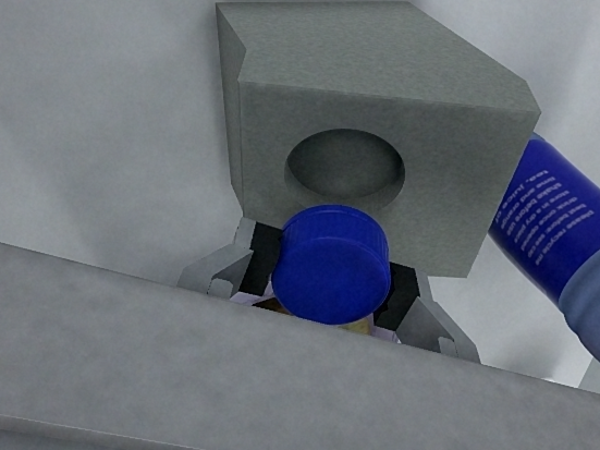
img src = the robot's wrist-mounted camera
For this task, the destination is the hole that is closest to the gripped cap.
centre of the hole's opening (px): (344, 176)
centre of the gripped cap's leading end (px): (332, 250)
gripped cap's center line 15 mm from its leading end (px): (331, 278)
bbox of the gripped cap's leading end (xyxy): [276, 203, 387, 291]
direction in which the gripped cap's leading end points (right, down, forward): [-0.06, -0.50, 0.86]
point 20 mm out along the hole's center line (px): (344, 216)
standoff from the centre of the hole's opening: 20.8 mm
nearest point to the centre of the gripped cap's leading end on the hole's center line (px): (344, 218)
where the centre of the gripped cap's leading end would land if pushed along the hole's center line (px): (333, 208)

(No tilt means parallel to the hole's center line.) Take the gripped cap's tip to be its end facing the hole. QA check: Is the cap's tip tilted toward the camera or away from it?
The tip is tilted 12° away from the camera.

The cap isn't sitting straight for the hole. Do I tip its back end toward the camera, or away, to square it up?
Away

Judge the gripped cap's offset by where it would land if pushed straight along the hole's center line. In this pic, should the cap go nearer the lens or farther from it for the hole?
Nearer

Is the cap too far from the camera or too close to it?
Too far from the camera, by 16.9 mm.
